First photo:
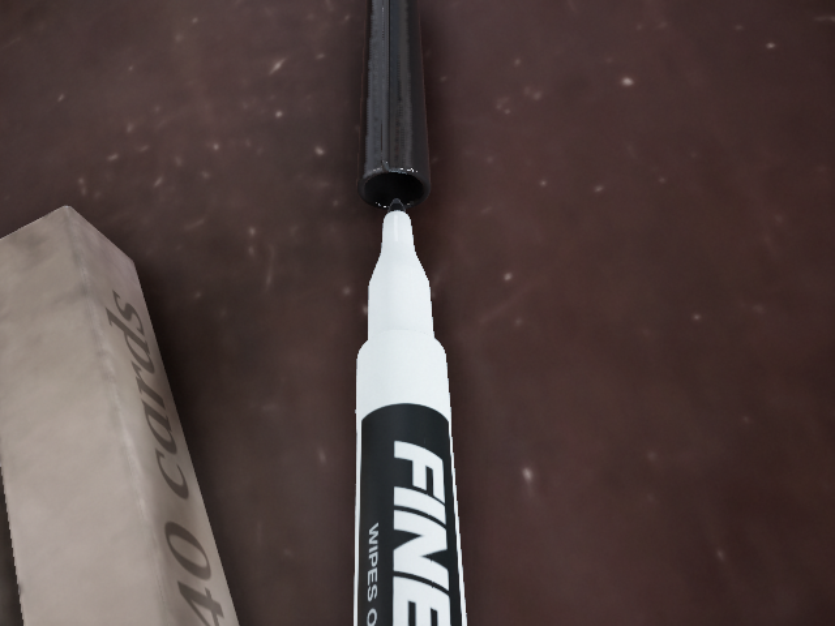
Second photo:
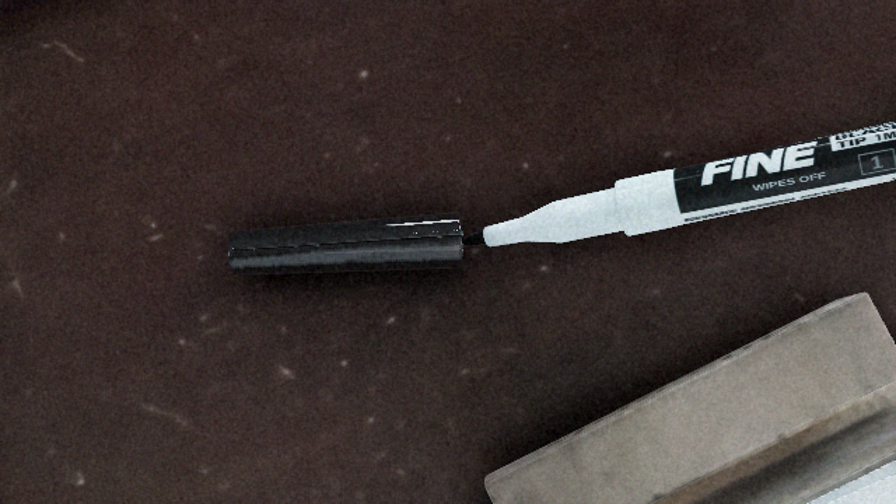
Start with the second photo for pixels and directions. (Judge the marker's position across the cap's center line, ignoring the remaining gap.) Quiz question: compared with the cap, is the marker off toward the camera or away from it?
Away from it
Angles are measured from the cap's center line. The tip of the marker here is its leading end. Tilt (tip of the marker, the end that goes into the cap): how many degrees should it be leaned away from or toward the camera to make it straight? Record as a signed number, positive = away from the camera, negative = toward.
-18°
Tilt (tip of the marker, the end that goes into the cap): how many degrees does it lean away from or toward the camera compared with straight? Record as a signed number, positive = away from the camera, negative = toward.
18°
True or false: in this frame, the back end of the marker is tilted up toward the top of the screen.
True
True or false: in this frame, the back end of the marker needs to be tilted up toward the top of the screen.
False
